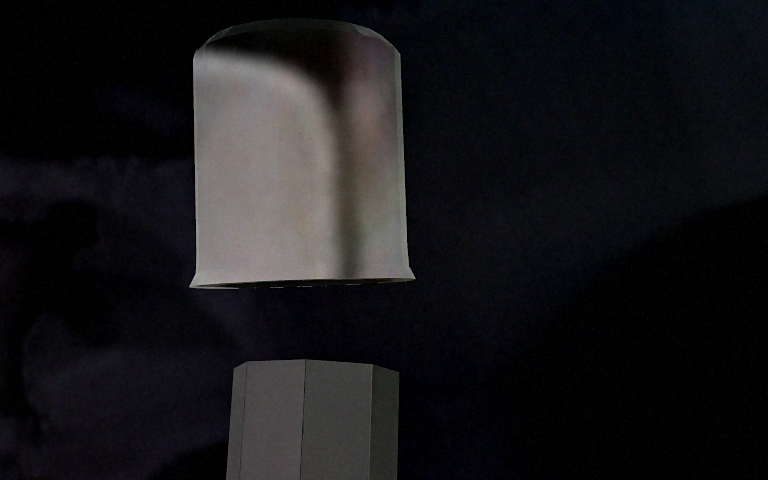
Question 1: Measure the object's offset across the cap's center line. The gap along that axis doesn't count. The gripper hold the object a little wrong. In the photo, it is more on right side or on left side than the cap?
Right side
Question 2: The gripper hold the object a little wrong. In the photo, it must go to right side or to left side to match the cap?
Left side
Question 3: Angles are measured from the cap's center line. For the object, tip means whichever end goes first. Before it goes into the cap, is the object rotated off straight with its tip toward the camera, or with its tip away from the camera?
It's rotated with its tip away from the camera.
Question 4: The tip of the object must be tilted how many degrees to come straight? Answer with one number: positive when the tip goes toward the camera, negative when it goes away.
+11°
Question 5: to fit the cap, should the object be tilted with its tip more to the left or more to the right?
left
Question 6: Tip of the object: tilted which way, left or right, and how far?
4° to the right
